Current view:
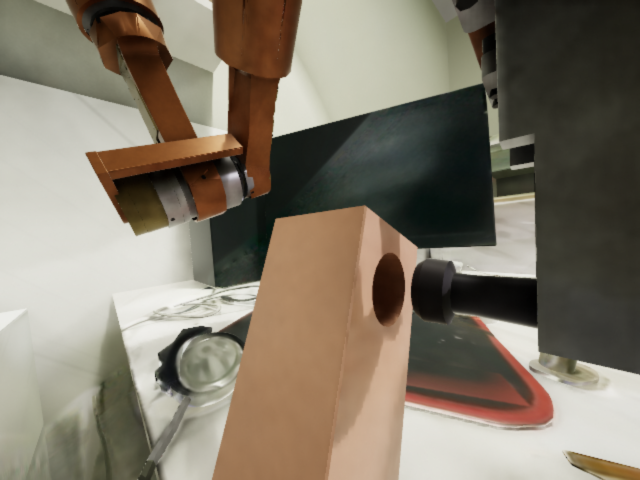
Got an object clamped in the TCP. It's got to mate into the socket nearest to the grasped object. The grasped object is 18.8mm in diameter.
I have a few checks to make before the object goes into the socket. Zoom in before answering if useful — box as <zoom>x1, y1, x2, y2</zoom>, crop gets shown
<zoom>320, 150, 570, 400</zoom>
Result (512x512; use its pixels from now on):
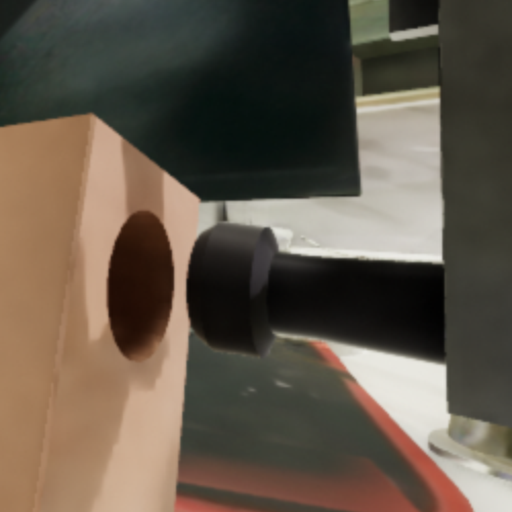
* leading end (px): [205, 283]
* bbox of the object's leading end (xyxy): [183, 224, 223, 344]
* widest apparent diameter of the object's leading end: 121 px
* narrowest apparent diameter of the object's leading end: 40 px
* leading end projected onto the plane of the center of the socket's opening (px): [150, 277]
